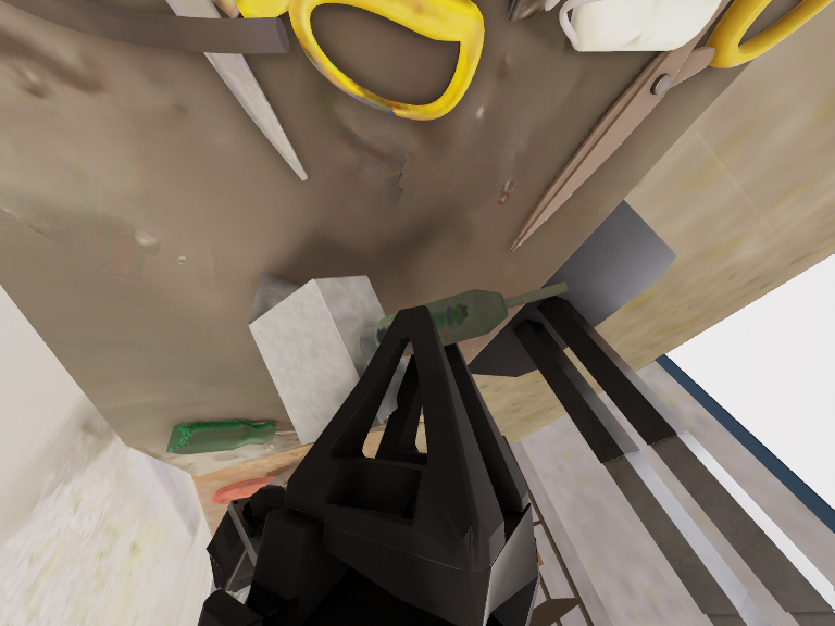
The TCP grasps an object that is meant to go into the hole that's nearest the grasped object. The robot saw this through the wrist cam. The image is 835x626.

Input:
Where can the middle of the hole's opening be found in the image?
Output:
[377, 349]
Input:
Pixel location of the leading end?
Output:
[386, 338]
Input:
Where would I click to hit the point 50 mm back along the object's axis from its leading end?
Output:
[482, 311]
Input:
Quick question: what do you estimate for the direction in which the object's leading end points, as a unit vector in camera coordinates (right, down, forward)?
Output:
[-0.87, 0.28, 0.41]
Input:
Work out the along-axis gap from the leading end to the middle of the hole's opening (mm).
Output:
5.3 mm
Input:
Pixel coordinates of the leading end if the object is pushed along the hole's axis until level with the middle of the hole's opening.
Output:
[378, 342]
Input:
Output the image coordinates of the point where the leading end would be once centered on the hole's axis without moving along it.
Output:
[385, 345]
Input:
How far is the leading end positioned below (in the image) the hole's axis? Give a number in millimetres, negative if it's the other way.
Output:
-2.9
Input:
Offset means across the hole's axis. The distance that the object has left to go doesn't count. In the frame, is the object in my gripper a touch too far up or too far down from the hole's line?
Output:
up
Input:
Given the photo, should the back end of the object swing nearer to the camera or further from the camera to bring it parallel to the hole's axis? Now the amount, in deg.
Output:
Nearer, 3 degrees
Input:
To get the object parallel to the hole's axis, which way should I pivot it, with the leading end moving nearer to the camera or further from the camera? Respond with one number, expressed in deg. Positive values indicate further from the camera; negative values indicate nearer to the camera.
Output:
3
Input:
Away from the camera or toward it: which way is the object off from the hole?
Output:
away
